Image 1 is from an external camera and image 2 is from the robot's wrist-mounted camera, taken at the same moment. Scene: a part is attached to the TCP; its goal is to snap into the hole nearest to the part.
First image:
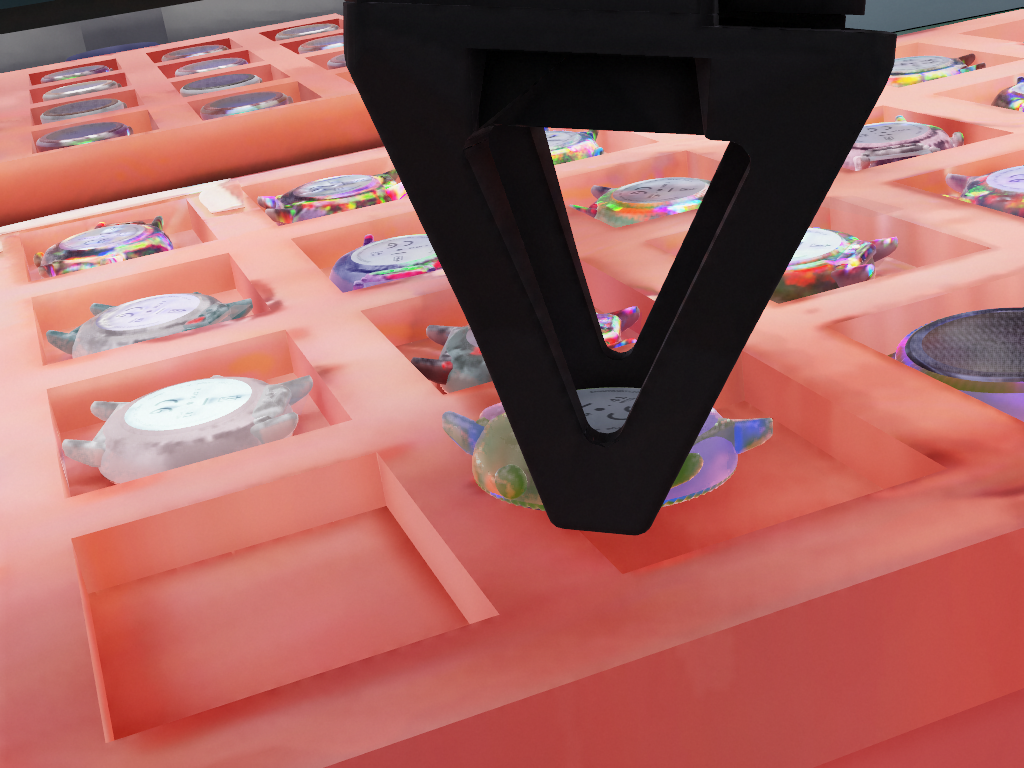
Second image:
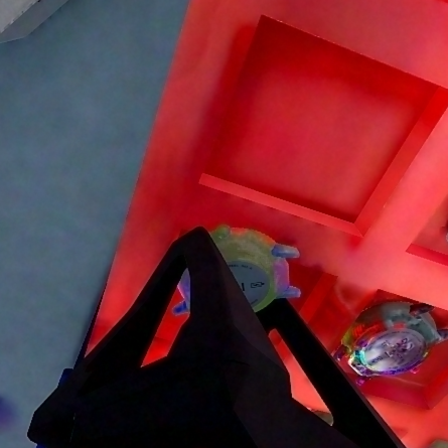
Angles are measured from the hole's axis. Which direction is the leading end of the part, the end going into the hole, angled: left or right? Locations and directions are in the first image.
left
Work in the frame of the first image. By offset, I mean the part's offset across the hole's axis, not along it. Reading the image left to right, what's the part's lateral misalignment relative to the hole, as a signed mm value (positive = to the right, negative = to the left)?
-14.9 mm
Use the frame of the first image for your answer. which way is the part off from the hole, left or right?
left
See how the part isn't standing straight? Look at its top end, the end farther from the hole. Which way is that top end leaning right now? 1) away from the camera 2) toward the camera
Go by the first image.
1
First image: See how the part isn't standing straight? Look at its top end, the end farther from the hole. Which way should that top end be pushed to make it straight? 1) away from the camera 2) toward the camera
2
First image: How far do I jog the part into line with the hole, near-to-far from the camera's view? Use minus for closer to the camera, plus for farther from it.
+18.3 mm
